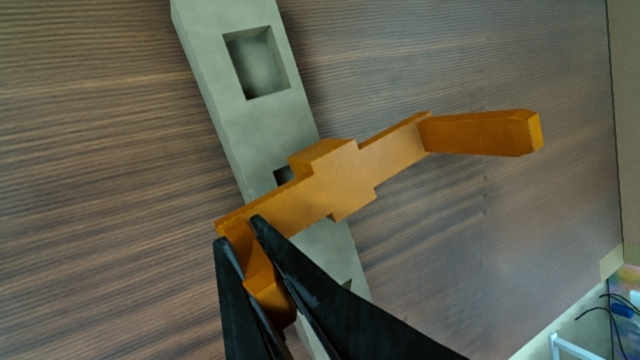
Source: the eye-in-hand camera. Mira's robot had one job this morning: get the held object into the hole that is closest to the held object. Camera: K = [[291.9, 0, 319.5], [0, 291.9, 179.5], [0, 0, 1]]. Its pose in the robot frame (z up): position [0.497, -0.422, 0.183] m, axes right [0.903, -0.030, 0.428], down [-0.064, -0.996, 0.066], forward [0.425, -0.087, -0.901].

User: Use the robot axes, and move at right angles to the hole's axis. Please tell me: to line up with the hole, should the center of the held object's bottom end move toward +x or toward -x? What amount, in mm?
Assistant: -x, 6.7 mm

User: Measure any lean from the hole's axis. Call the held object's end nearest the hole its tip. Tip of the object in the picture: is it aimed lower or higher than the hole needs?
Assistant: higher

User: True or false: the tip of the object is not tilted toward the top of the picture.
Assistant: False

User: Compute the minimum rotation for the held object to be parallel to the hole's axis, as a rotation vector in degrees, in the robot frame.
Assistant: [-4, 2, 0]

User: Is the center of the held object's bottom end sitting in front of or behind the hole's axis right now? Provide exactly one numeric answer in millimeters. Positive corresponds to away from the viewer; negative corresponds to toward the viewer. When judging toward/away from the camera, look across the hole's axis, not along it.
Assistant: 4.6

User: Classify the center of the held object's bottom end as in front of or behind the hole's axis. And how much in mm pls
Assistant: behind, 4.6 mm

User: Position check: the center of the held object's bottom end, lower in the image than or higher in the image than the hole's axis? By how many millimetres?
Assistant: higher, 9.5 mm

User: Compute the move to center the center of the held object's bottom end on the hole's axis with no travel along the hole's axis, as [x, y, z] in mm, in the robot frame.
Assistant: [-6.7, -8.3, 0.0]

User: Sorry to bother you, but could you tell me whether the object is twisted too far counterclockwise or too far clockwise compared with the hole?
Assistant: Counterclockwise

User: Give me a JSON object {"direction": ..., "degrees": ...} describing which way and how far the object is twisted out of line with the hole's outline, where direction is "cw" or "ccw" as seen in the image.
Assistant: {"direction": "ccw", "degrees": 6}

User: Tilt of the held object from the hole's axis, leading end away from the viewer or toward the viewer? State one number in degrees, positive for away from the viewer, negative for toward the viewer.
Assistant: 1

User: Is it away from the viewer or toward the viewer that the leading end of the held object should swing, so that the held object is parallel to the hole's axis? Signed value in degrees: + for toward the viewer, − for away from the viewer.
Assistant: 1

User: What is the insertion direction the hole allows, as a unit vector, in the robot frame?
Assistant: [0.00, 0.00, -1.00]

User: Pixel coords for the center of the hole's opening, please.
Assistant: (303, 190)

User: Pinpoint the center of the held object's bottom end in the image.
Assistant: (316, 173)

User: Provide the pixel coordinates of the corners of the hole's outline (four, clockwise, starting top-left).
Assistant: (272, 171), (314, 154), (331, 207), (292, 226)

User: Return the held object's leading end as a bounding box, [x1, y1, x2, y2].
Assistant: [285, 138, 344, 207]

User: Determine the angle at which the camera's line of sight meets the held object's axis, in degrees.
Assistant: 24°

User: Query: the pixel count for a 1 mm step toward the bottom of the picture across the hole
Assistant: 2.0

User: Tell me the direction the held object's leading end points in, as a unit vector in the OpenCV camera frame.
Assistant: [-0.40, -0.13, 0.91]

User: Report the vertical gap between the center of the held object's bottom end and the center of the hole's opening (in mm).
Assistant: 1.9 mm

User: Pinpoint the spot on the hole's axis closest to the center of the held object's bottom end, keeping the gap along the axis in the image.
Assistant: (304, 190)

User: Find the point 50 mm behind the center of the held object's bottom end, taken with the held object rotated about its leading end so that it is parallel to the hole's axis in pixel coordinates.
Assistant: (376, 179)

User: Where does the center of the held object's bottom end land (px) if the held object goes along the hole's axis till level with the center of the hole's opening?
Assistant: (314, 172)
